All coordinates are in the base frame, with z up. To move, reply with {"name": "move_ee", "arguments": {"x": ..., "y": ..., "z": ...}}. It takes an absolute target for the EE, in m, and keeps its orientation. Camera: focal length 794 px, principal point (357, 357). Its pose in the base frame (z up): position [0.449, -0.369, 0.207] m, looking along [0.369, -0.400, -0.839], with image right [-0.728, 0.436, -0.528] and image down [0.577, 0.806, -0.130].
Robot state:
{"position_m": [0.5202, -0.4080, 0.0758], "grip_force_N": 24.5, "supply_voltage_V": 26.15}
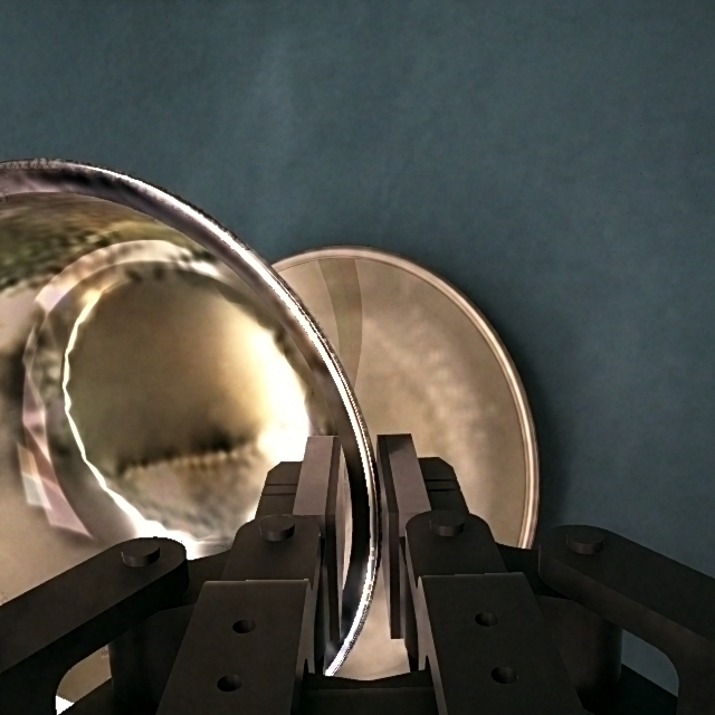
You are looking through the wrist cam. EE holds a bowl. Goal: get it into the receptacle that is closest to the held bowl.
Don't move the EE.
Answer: {"name": "move_ee", "arguments": {"x": 0.5202, "y": -0.4080, "z": 0.0758}}
